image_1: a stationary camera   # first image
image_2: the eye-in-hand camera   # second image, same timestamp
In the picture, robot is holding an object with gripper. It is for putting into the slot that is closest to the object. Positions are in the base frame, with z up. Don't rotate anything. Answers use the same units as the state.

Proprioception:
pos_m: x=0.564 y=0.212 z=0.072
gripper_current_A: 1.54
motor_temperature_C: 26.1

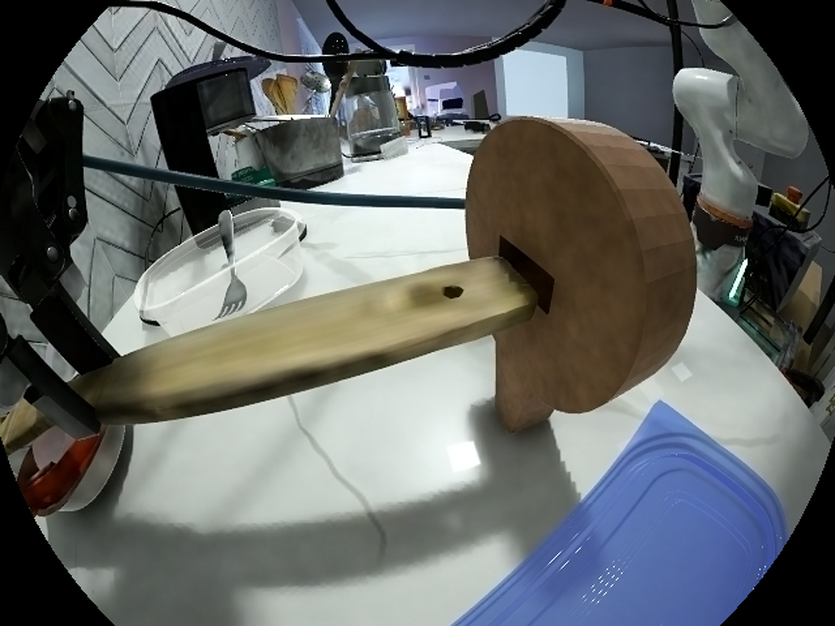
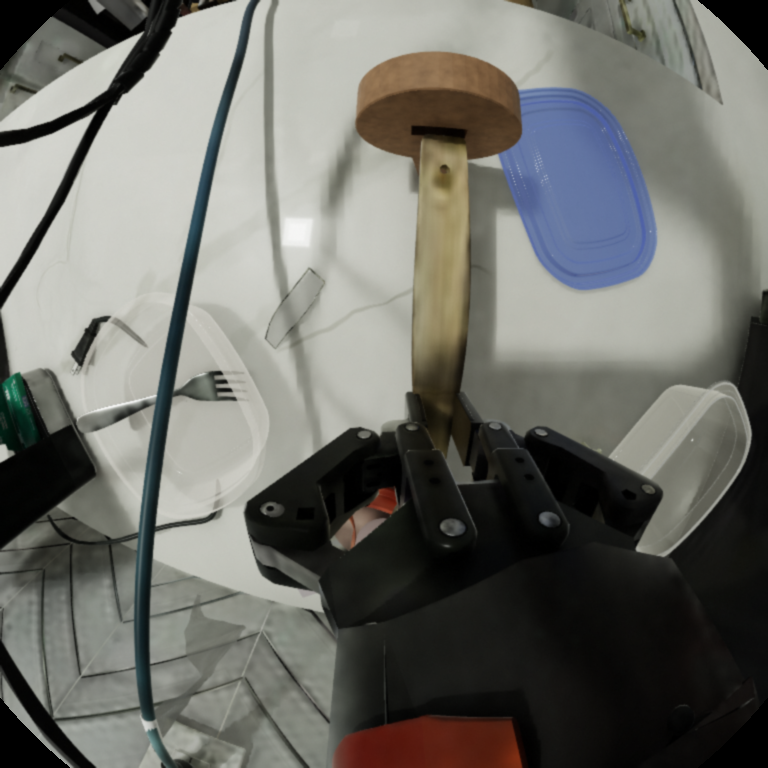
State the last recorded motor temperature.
26.1 C
